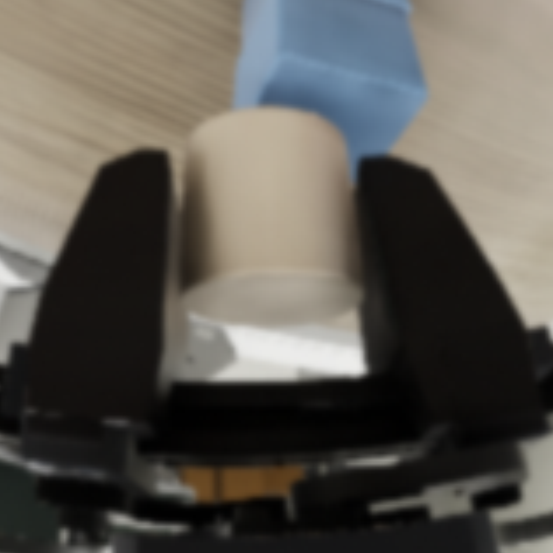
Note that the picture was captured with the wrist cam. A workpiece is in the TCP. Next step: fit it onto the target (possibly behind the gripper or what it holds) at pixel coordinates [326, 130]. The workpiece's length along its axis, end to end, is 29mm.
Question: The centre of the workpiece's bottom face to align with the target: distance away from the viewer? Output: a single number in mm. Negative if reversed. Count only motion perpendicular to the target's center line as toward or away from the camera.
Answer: 0.7
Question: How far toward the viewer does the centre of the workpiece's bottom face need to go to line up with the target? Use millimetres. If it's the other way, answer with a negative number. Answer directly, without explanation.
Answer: -0.7
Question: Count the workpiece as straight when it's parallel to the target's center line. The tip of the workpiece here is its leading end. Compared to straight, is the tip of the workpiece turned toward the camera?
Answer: Yes
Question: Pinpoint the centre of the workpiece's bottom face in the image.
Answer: [265, 150]
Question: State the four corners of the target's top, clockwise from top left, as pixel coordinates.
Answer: [280, 56], [433, 97], [364, 188], [226, 158]
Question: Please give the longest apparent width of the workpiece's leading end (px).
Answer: 161
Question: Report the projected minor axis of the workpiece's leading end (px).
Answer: 84
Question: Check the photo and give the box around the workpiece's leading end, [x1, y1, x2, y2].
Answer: [185, 103, 345, 187]
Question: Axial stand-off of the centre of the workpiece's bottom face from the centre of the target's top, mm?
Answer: 4.6 mm
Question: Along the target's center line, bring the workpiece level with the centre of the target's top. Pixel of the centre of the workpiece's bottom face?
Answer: [265, 131]
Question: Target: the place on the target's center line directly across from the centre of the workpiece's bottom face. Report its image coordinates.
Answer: [328, 149]
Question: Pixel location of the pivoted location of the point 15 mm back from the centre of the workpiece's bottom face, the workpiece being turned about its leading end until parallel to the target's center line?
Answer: [266, 218]
